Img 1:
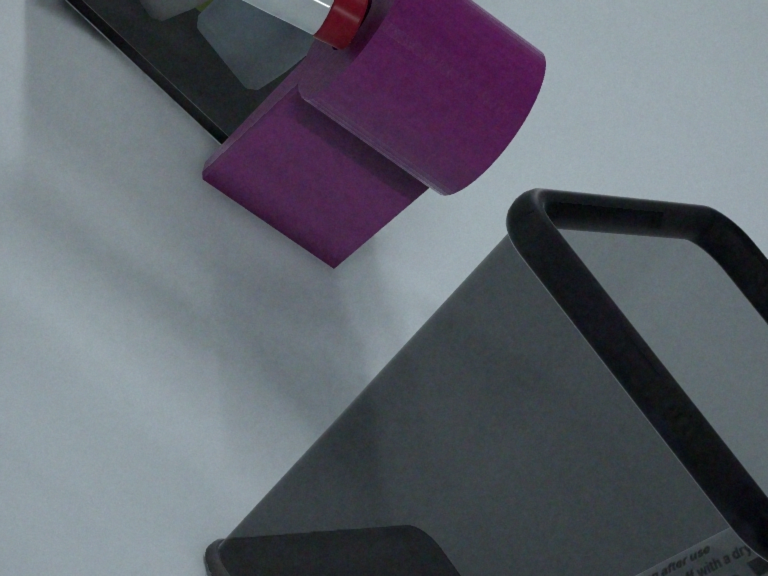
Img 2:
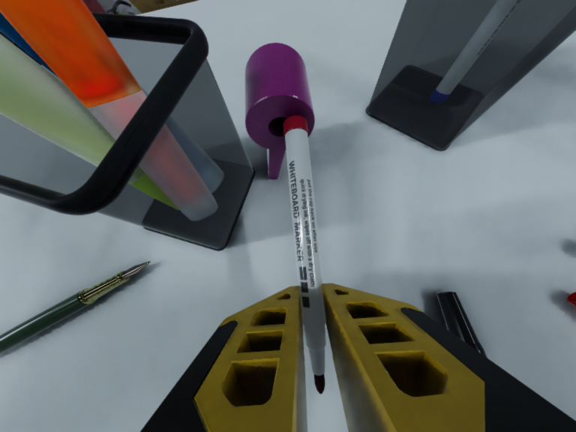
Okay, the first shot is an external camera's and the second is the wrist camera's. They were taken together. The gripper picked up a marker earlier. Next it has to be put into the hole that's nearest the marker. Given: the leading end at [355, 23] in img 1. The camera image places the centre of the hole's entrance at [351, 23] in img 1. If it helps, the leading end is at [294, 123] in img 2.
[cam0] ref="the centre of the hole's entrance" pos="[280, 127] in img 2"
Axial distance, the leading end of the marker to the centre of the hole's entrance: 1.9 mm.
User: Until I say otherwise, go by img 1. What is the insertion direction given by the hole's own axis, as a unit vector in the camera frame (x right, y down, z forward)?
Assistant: [0.78, 0.53, 0.33]

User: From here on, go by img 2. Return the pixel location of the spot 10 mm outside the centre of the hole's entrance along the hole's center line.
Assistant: [281, 141]

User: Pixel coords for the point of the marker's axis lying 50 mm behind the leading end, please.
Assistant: [303, 212]

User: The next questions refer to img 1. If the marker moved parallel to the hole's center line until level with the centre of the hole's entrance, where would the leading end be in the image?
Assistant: [362, 28]

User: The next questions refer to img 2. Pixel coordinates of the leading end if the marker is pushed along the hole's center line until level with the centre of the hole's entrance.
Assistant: [294, 120]

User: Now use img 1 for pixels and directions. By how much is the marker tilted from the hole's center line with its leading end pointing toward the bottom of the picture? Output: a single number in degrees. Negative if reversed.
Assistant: -10

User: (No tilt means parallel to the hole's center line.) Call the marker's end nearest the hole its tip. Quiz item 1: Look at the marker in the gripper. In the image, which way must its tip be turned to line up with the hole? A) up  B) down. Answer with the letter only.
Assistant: B

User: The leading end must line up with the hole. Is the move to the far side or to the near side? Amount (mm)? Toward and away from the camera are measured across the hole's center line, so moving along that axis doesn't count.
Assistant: Far side, 9 mm

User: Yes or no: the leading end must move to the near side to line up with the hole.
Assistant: No

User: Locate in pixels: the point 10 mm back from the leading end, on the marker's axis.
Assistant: [314, 3]

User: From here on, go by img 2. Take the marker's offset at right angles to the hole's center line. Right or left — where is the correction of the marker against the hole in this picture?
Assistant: Left

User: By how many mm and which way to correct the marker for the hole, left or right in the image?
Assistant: 8 mm left
